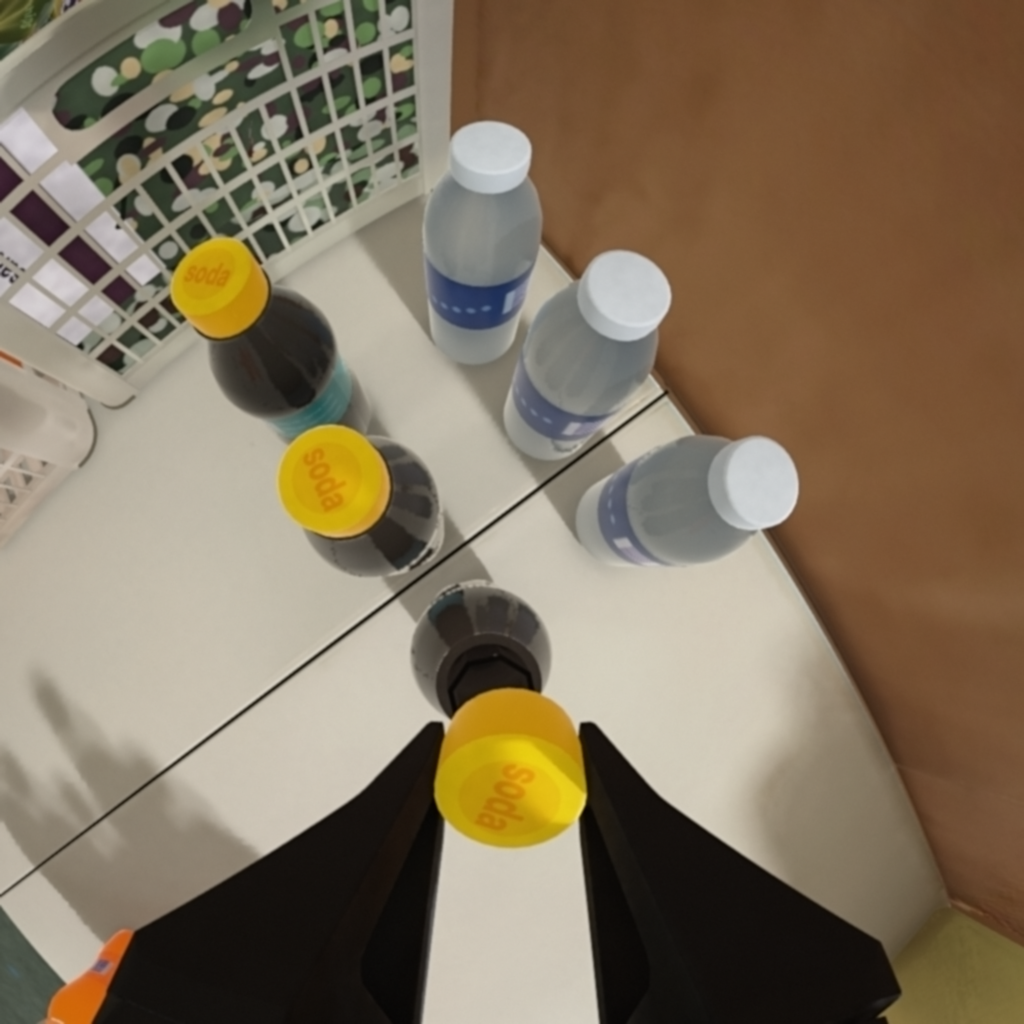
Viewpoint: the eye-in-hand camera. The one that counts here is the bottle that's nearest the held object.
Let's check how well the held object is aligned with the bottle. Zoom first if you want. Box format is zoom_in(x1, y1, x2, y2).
zoom_in(410, 590, 640, 820)
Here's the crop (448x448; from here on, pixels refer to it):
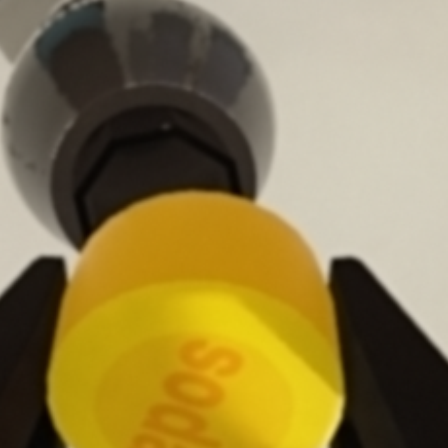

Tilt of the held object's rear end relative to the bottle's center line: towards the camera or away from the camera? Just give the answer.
Away

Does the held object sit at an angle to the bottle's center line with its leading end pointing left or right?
Right

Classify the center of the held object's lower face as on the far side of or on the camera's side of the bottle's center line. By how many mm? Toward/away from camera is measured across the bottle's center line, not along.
Far side, 4.9 mm

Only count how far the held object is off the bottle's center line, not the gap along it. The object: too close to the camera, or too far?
Too far
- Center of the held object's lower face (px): (198, 302)
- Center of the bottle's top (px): (161, 211)
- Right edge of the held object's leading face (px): (324, 276)
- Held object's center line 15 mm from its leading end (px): (195, 384)
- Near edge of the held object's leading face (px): (161, 194)
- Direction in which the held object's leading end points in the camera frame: [0.01, -0.13, 0.99]

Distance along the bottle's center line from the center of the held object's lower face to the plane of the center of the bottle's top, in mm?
Unclear from nearly end-on: about 13 to 28 mm. A look from the side would help.
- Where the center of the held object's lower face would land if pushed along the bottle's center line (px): (178, 242)
